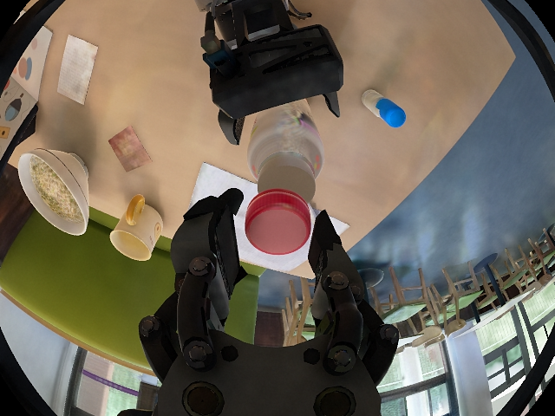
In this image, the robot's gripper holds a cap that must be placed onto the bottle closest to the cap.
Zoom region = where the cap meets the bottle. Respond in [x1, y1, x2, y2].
[200, 130, 330, 260]
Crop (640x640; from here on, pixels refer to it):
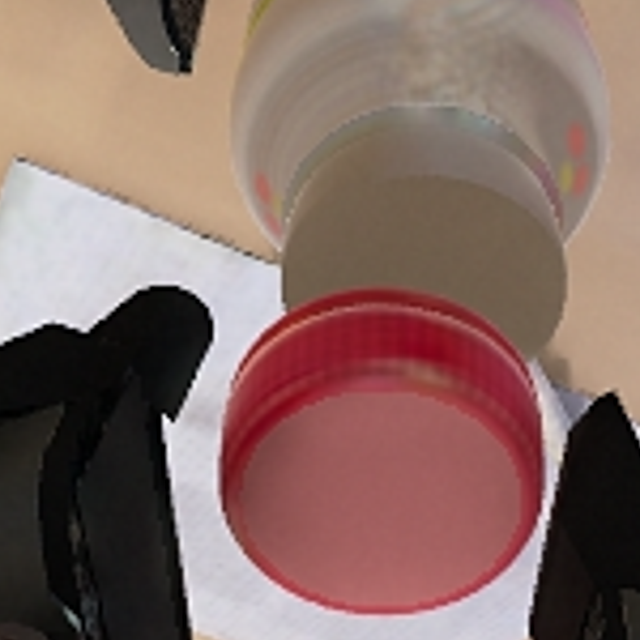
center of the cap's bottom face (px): x=382, y=422
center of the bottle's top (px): x=424, y=298
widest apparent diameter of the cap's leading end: 311 px
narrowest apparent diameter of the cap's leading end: 254 px
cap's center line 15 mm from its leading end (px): x=381, y=494
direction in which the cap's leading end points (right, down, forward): [0.02, -0.55, 0.84]
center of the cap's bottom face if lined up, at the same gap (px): x=425, y=343
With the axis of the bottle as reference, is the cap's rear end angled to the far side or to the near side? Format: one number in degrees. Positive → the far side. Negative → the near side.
-9
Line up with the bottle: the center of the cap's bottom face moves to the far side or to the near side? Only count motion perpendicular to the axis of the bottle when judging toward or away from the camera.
near side
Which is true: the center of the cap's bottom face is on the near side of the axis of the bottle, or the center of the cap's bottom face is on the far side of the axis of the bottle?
far side
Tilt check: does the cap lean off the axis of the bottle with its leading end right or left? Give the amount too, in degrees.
0°
